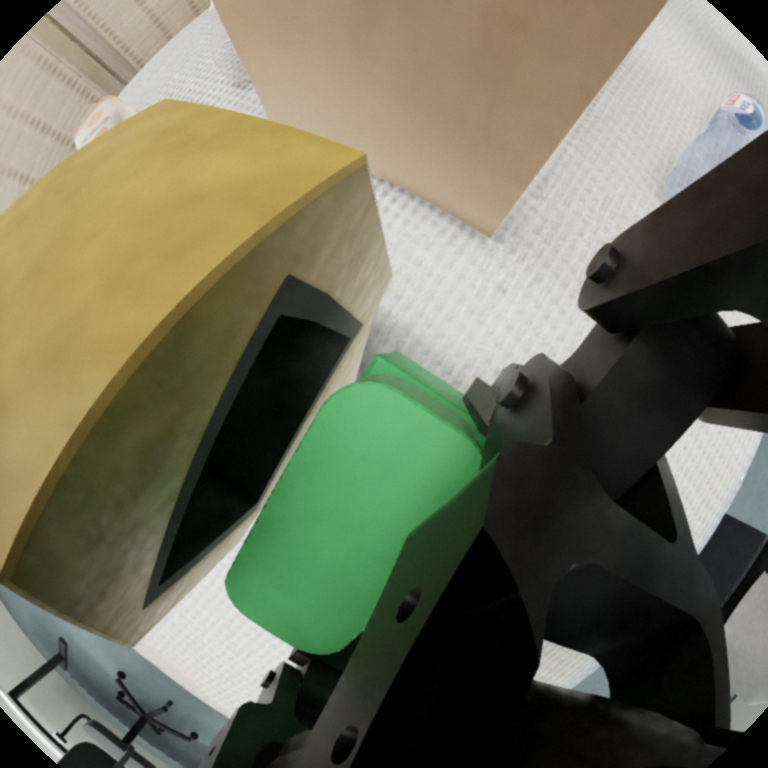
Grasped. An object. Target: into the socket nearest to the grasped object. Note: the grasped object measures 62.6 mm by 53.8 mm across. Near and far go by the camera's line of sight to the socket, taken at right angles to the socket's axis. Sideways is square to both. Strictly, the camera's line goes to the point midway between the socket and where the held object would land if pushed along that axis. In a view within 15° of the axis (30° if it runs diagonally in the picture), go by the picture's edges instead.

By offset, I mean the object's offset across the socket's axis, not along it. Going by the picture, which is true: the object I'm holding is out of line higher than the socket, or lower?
higher
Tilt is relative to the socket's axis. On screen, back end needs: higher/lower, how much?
Higher, 1.7°
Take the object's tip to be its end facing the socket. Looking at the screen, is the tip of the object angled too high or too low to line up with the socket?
Too high
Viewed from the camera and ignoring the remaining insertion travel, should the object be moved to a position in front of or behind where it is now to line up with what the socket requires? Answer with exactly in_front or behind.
in_front
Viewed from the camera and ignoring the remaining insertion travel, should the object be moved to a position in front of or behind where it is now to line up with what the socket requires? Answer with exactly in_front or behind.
in_front
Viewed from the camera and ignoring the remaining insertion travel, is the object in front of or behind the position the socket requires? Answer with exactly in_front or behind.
behind
